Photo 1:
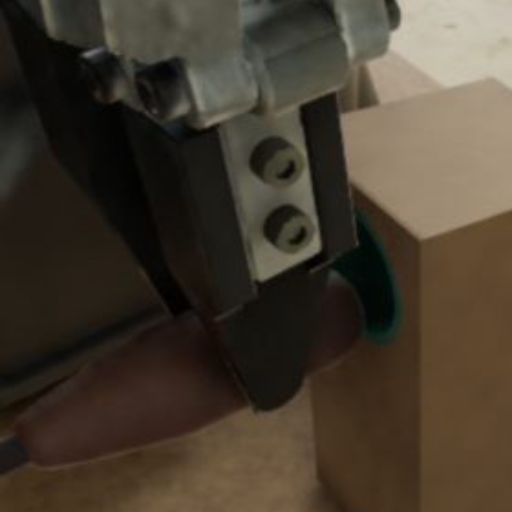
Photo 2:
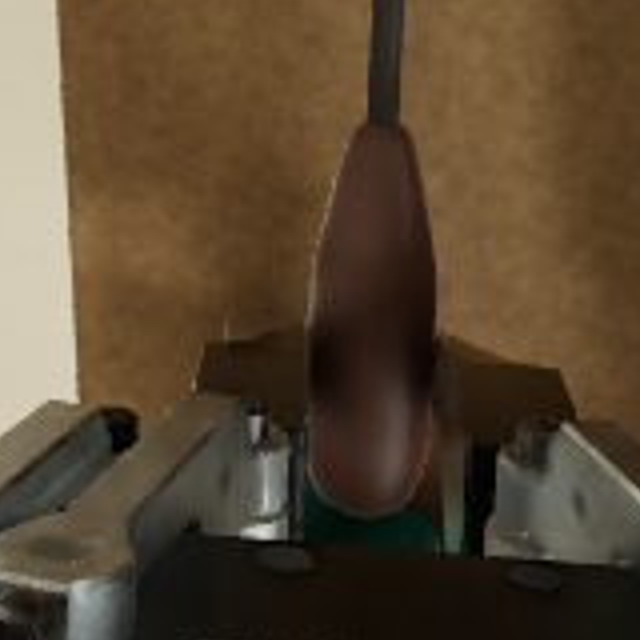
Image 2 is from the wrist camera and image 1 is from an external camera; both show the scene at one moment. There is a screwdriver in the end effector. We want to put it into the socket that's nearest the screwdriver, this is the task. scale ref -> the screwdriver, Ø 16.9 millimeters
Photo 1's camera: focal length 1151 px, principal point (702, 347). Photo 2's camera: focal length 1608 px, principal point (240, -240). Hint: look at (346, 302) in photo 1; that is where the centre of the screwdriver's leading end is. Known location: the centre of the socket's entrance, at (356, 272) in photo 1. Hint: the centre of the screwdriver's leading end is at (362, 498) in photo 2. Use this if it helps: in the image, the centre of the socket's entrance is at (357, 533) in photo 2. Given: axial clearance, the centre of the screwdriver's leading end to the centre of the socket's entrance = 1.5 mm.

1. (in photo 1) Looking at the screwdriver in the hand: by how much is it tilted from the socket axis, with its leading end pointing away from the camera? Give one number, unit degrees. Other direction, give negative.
+3
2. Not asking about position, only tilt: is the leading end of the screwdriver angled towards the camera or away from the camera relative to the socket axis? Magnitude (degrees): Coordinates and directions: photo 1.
away, 3 degrees
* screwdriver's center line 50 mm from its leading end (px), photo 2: (381, 137)
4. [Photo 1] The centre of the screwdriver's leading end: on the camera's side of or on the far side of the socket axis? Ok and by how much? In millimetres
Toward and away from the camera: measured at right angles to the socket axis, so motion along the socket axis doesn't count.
far side, 4.6 mm
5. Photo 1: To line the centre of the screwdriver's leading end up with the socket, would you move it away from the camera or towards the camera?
towards
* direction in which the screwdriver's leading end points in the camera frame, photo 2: [-0.05, 1.00, 0.05]
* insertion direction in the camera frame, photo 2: [-0.13, 0.99, 0.08]
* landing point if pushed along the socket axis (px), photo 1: (355, 299)
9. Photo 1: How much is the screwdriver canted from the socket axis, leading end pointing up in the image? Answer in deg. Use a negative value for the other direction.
+4
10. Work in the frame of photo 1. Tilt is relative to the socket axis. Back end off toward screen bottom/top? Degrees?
Toward screen bottom, 4°
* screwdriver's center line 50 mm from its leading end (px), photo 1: (36, 441)
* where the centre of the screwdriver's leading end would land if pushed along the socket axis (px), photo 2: (361, 509)
